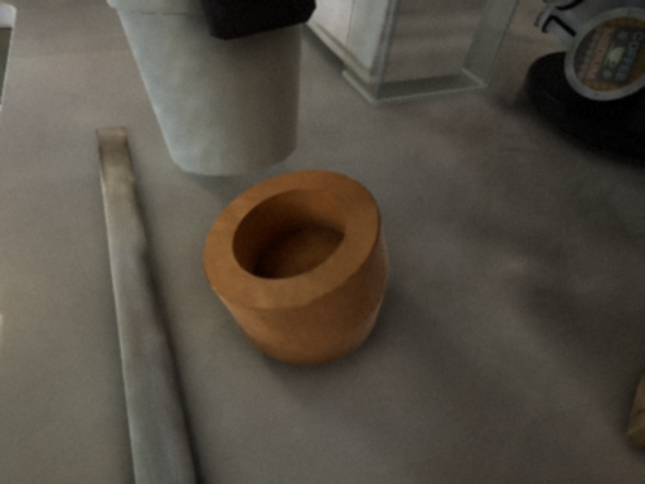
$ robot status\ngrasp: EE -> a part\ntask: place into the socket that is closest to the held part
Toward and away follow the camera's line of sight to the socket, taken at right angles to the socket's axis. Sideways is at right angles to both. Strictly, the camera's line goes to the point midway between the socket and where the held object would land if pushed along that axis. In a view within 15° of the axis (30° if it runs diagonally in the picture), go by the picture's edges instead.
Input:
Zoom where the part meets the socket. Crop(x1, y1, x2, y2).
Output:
crop(30, 0, 380, 350)
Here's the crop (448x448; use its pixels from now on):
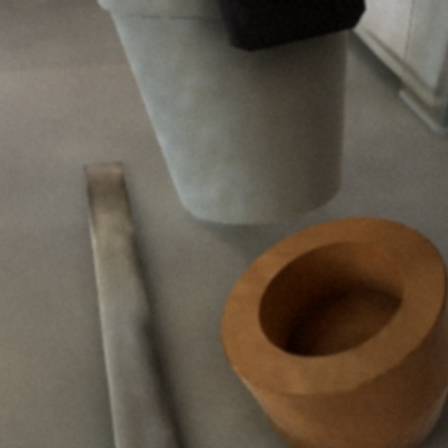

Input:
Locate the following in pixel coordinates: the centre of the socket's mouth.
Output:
(330, 294)

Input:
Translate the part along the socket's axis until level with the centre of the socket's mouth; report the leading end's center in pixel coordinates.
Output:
(312, 289)

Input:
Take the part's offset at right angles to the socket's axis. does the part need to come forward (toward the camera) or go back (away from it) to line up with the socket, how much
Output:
forward, 4.6 mm

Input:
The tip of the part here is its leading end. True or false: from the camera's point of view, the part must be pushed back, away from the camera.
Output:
False

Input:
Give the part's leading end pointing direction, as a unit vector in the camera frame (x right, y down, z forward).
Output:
[0.02, 0.79, 0.61]

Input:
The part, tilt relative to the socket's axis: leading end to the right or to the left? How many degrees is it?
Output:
Left, 15 degrees

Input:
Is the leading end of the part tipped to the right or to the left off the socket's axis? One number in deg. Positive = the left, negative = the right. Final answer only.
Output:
15

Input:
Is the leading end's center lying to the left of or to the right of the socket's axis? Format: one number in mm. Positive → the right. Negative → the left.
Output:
-4.0

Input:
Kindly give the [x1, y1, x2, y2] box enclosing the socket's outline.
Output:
[258, 241, 404, 356]

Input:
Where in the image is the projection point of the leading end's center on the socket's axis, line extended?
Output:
(284, 191)

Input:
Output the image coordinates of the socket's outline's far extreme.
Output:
(309, 250)

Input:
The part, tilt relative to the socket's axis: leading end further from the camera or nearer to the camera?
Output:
Nearer

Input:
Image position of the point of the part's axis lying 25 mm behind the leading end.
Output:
(245, 72)

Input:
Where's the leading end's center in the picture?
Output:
(263, 187)
